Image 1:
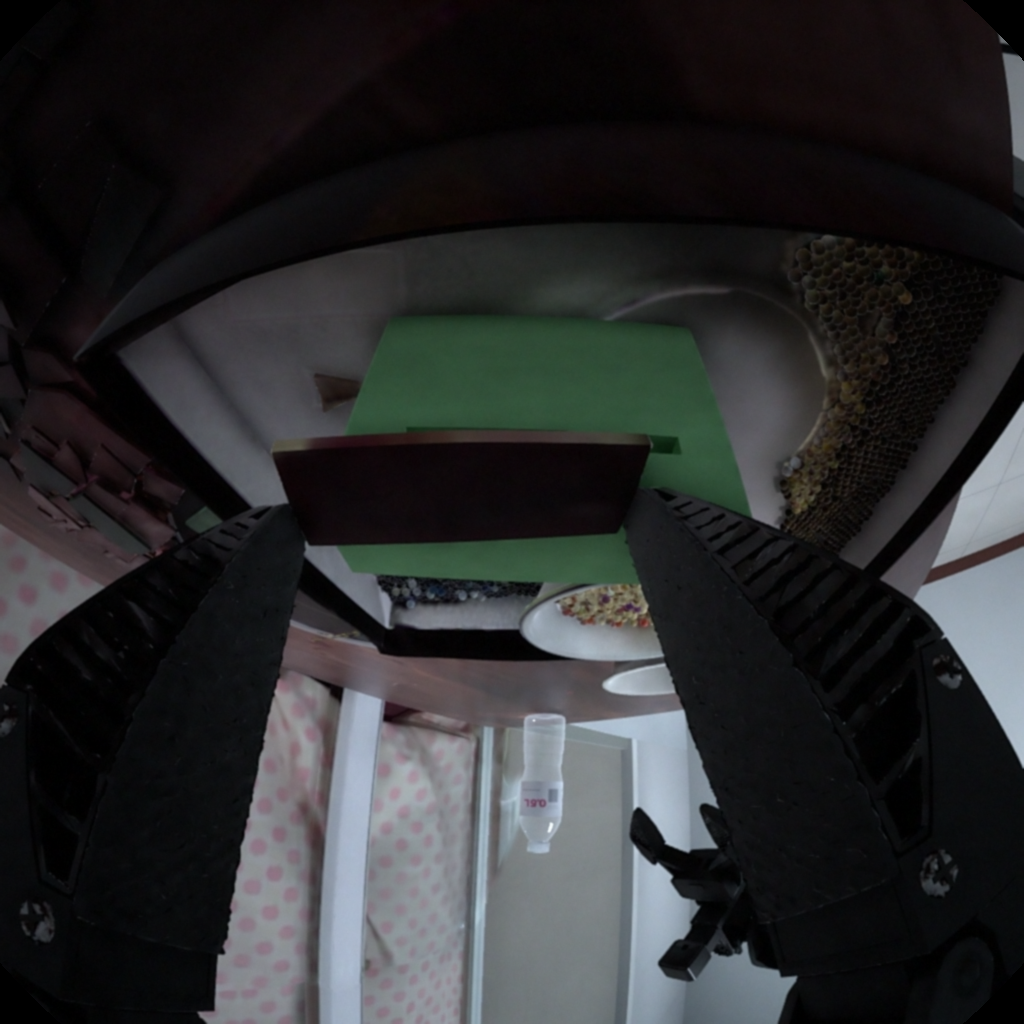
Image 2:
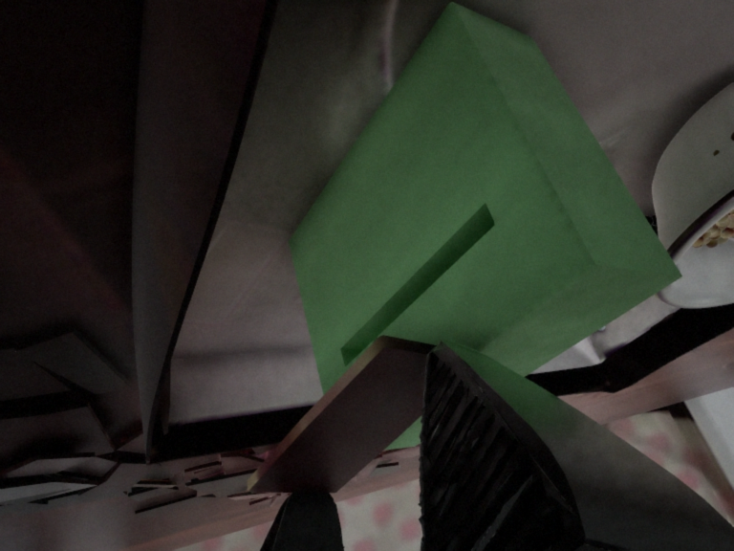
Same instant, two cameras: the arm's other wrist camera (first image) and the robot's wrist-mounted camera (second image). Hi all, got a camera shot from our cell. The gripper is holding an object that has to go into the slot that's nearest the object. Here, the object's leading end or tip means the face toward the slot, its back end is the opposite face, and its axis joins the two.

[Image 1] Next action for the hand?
Swing the object's back end 3.8 degrees to the left and 7.3 degrees nearer to the camera, pivoting on its leading end. Twist it 7.4 degrees clockwise, as seen from its back end. Move the object 16.6 mm to the right and 25.8 mm further from the camera. Then slide it straight in.
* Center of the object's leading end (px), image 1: [462, 538]
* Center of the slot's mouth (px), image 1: [543, 438]
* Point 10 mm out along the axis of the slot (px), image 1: [545, 405]
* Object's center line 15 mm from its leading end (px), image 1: [460, 480]
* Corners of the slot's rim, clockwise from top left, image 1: [405, 426], [678, 436], [682, 455], [400, 444]
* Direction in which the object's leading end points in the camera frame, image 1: [-0.06, 0.66, 0.75]
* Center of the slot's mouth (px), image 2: [404, 297]
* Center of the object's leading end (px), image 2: [397, 433]
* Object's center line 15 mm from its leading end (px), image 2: [340, 428]
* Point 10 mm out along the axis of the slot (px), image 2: [369, 294]
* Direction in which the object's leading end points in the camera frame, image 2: [0.83, 0.21, 0.52]
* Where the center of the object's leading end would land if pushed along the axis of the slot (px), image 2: [403, 432]
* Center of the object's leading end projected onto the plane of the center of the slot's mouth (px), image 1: [462, 543]
